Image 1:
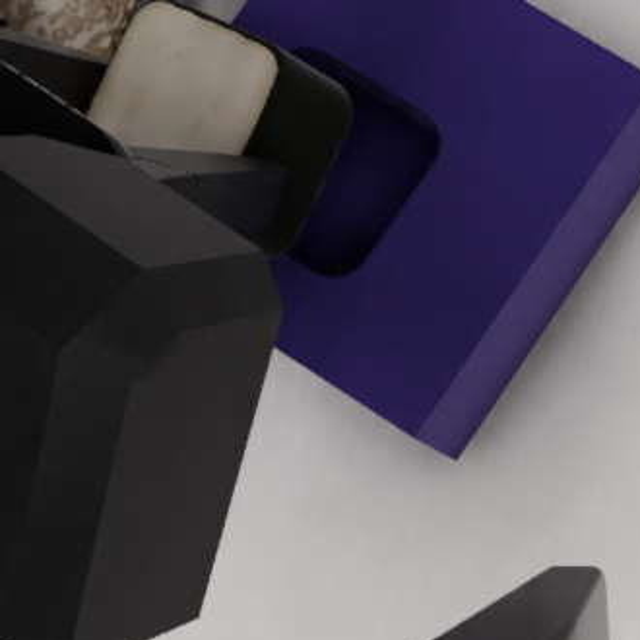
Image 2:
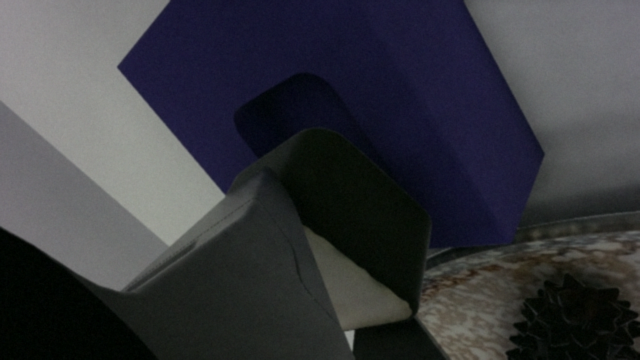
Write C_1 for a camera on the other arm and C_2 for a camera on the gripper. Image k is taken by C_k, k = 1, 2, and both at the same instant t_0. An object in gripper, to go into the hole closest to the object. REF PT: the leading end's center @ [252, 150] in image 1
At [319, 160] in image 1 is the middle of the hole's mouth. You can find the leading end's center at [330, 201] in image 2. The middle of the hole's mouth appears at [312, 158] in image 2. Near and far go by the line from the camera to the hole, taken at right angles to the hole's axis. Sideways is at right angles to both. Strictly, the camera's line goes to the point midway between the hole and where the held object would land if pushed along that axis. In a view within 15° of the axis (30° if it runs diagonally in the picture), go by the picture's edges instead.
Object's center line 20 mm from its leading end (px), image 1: [187, 117]
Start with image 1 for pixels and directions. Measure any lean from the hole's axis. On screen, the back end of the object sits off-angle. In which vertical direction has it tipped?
Down
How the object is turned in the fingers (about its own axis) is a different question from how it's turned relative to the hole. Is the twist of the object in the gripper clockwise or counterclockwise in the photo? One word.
counterclockwise
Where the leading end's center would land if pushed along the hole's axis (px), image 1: [269, 165]
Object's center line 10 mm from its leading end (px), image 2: [318, 233]
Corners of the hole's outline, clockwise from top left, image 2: [224, 115], [316, 61], [416, 208], [310, 225]
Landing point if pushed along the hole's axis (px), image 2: [347, 178]
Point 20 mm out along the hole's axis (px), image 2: [268, 208]
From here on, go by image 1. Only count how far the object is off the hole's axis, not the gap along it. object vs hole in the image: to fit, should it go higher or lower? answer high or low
high
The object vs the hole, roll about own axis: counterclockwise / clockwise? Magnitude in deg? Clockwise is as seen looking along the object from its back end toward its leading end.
Counterclockwise, 5°
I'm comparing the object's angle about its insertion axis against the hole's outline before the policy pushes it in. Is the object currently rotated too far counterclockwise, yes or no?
Yes.
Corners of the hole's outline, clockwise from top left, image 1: [295, 33], [455, 130], [343, 291], [183, 189]
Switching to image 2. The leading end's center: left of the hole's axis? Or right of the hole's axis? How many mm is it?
Right, 10.5 mm
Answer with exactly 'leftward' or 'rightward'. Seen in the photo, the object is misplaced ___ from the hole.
rightward
